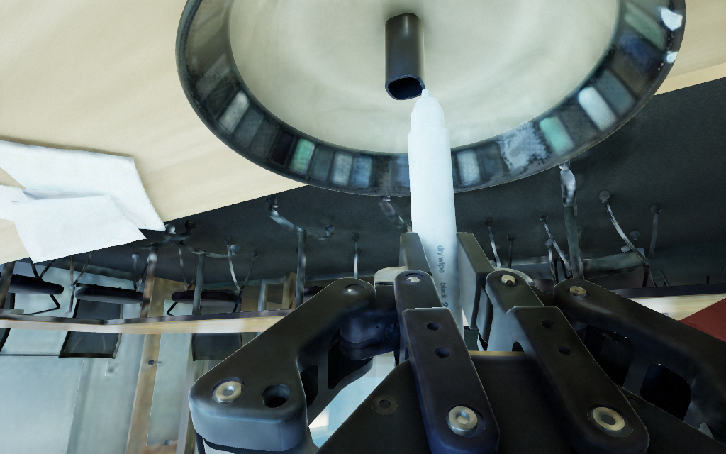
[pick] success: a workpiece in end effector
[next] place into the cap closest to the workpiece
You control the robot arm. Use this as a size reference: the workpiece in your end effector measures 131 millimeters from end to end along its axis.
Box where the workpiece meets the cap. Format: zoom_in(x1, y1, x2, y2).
zoom_in(350, 40, 490, 180)
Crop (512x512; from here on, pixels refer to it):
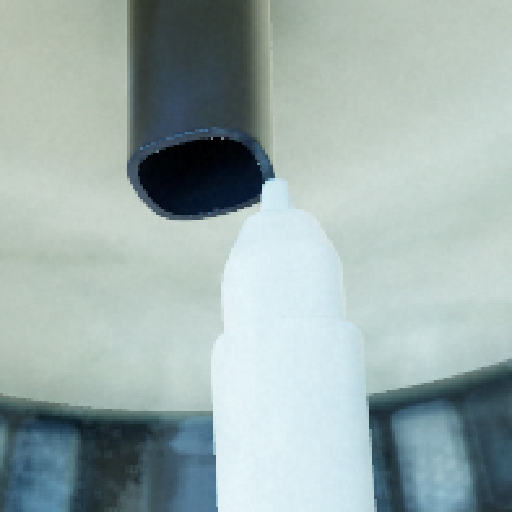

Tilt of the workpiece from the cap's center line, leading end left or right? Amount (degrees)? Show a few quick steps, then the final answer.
Leading end at (275, 182)
30 mm back along its center line: (288, 391)
If it were straight, that would be at (284, 393)
The difference has a component of 3.6 px right
At about 8.35 px/mm, that's 3.6 / 8.35 = 0.4 mm
Its back end leans asin(0.4 / 30) = 1° that way, so its leading end points left
Answer: 1 degree left

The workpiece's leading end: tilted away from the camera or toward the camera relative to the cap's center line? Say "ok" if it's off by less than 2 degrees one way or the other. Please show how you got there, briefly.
Leading end at (275, 182)
30 mm back along its center line: (288, 391)
If it were straight, that would be at (284, 393)
The difference has a component of 2.4 px toward the camera
At about 3.88 px/mm, that's 2.4 / 3.88 = 0.6 mm
Its back end leans asin(0.6 / 30) = 1° that way, so its leading end points away from the camera
Answer: ok
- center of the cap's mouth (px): (201, 177)
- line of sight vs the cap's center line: 55 degrees
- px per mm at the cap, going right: 7.9
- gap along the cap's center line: 0.4 mm
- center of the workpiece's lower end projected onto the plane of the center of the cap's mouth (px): (275, 180)
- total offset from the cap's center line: 9.4 mm
